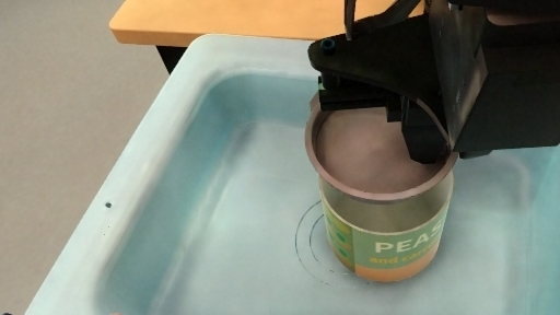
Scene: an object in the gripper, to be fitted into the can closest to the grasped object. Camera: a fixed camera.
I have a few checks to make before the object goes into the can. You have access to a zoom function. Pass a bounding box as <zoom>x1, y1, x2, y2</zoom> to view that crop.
<zoom>270, 35, 550, 315</zoom>
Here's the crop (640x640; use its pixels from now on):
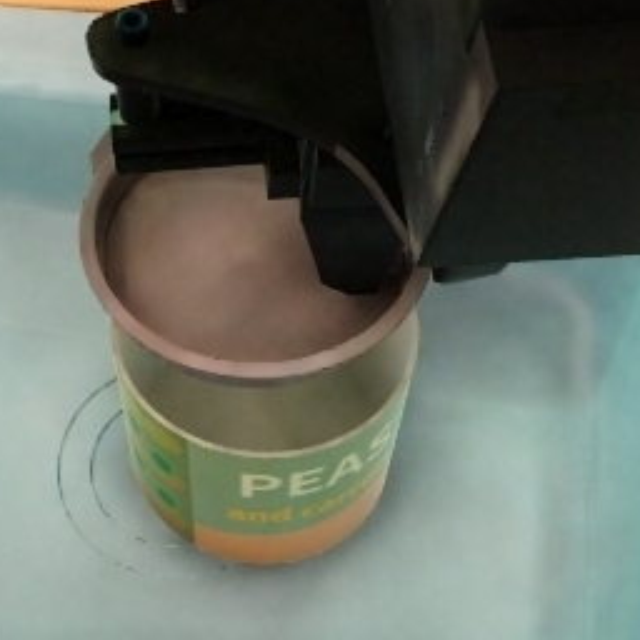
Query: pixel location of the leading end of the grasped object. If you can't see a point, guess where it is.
[249, 255]
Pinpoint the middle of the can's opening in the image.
[260, 322]
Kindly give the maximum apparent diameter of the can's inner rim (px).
297 px
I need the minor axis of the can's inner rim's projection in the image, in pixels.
240 px
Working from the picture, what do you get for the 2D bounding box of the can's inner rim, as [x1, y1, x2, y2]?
[117, 211, 412, 451]
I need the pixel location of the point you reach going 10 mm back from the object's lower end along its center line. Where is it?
[251, 226]
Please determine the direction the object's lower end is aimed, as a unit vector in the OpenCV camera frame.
[0.15, 0.55, 0.82]
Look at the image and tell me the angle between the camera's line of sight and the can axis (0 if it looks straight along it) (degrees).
34 deg
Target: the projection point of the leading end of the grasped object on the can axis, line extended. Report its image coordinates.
[262, 272]
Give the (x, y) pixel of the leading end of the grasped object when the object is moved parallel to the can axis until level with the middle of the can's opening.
[248, 305]
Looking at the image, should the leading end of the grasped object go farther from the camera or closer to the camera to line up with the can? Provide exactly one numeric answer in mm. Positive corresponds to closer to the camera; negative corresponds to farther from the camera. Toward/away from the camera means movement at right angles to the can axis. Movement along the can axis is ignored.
4
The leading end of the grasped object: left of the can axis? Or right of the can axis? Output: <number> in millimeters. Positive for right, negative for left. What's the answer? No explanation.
-2
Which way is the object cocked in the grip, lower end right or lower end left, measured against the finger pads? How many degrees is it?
Left, 1 deg
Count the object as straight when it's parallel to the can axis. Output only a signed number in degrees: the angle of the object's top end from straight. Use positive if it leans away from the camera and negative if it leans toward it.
-3
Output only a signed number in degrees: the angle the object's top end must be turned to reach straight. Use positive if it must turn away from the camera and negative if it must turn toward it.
3
